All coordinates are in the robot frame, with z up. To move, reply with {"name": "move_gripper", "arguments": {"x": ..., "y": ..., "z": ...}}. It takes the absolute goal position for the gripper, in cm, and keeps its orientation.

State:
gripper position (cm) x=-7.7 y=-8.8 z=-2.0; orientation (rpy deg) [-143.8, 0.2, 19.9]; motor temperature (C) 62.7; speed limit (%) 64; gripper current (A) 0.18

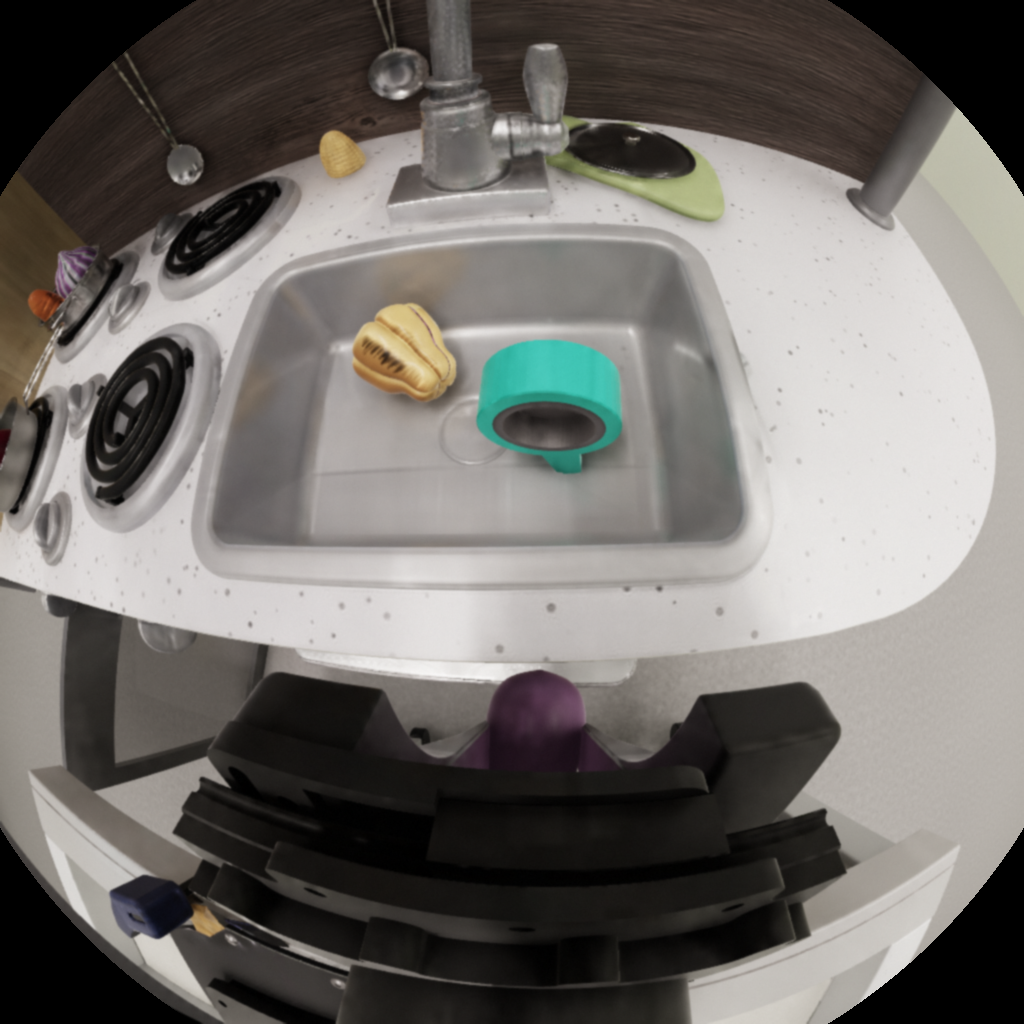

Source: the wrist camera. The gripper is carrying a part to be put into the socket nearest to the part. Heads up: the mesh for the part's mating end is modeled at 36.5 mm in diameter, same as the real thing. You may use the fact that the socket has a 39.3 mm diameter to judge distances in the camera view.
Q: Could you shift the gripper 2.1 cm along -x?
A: {"name": "move_gripper", "arguments": {"x": -9.8, "y": -8.8, "z": -2.0}}
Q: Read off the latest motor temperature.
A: 62.7 C
